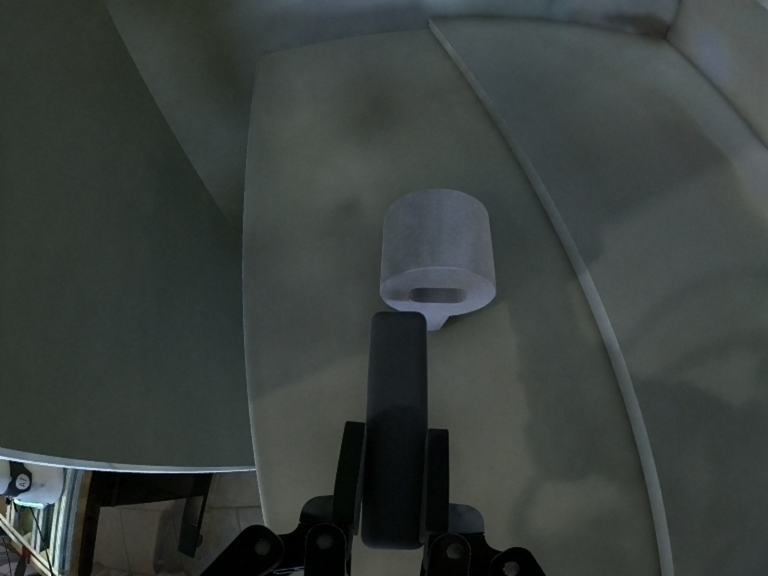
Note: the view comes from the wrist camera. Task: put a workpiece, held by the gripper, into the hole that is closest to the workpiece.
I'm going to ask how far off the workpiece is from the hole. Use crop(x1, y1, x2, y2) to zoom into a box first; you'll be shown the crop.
crop(180, 230, 520, 570)
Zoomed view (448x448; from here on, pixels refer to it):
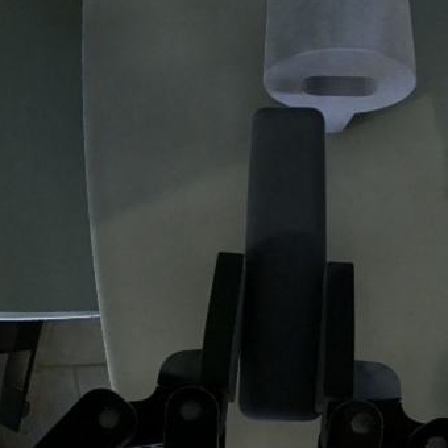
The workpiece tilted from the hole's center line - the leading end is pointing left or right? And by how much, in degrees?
Left, 1°
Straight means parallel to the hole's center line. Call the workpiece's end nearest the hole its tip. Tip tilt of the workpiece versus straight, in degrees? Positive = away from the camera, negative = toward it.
+4°
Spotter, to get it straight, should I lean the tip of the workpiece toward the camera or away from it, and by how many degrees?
Toward the camera, 4°
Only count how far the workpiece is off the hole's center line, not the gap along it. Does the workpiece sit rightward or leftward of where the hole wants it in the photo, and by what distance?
Leftward, 17.1 mm
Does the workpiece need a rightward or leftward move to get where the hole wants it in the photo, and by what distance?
Rightward, 17.1 mm
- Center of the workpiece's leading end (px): [288, 110]
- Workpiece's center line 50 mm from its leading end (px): [285, 264]
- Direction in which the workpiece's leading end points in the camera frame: [0.03, -0.87, 0.49]
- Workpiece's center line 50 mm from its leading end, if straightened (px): [282, 265]
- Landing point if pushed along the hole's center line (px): [289, 85]
